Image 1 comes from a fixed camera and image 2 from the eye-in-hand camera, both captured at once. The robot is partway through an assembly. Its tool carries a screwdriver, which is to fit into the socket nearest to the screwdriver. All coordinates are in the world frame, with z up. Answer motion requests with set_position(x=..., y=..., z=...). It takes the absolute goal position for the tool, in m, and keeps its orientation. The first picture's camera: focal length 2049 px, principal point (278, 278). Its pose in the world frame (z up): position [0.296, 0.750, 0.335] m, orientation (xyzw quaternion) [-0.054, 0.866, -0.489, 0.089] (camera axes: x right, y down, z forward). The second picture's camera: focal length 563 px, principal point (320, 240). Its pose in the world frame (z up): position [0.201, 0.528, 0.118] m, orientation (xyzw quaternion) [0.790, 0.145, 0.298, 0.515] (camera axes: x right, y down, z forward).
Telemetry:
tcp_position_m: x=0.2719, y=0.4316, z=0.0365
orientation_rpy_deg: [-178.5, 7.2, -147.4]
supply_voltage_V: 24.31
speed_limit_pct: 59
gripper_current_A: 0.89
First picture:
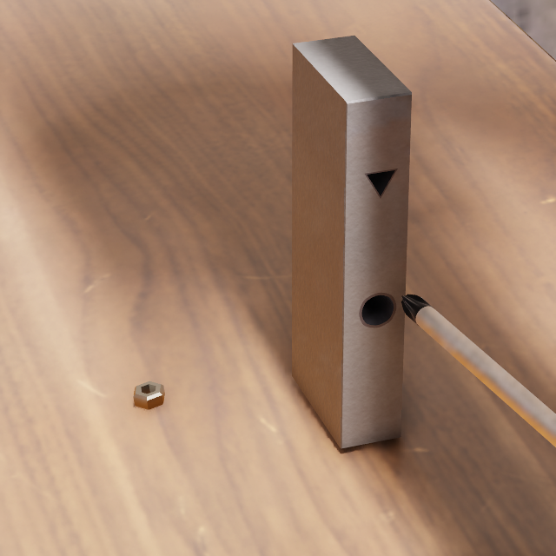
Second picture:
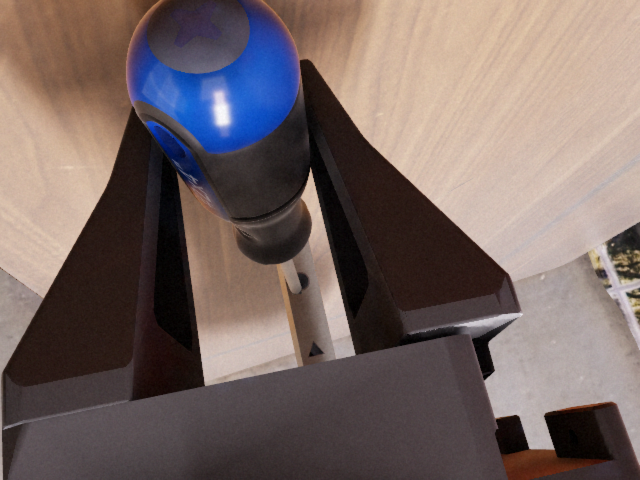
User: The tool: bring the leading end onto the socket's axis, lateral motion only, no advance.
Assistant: set_position(x=0.2759, y=0.4339, z=0.0287)
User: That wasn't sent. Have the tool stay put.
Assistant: set_position(x=0.2719, y=0.4316, z=0.0365)
